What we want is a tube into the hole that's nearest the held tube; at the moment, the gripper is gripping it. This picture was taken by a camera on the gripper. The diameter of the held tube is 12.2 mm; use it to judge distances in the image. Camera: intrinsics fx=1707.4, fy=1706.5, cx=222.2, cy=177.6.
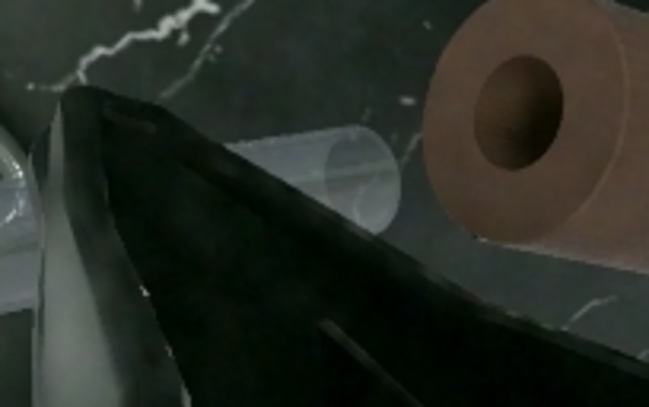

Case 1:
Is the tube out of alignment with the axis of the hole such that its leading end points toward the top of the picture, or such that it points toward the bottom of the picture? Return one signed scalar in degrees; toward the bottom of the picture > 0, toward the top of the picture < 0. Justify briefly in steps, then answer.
Leading end at (358, 180)
30 mm back along its center line: (143, 220)
If it were straight, that would be at (137, 134)
The difference has a component of 81.6 px toward the bottom of the picture
At about 10.23 px/mm, that's 81.6 / 10.23 = 8.0 mm
Its back end leans asin(8.0 / 30) = 15° that way, so its leading end points toward the top of the picture
So: -15

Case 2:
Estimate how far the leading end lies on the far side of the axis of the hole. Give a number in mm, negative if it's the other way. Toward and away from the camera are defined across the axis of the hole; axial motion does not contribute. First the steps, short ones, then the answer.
Leading end at (358, 180), hole at (517, 112)
Gap along the axis ≈ 14.9 mm
Pushed straight in, it lands at (453, 200)
Its miss has a component of 41.1 px to the far side
Scale that way ≈ 6.51 px/mm
Offset = 41.1 / 6.51 = 6.3 mm
So: 6.3

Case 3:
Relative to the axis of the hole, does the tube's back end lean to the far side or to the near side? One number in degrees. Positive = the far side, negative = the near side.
-5
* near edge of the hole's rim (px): (561, 121)
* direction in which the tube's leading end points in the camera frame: [0.75, -0.13, 0.65]
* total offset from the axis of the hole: 12.9 mm
